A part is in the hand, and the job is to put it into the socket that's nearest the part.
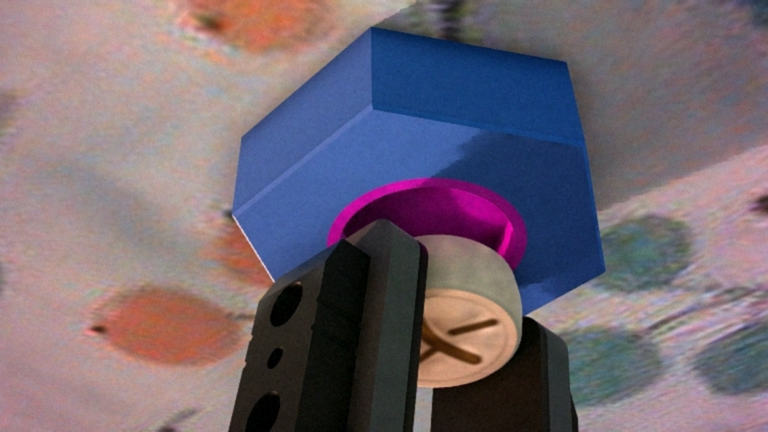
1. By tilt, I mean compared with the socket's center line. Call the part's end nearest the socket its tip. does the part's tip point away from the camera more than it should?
yes

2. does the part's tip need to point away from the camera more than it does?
no

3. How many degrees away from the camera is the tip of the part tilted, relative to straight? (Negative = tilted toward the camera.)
4°

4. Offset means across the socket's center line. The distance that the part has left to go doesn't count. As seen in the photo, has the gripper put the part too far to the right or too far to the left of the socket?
It has put it too far to the right.

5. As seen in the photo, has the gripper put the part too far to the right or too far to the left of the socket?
It has put it too far to the right.

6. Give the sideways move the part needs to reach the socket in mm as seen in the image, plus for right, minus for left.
-1 mm

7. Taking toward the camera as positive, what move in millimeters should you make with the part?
6 mm

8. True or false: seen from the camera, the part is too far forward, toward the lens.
False

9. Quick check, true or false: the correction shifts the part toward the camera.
True
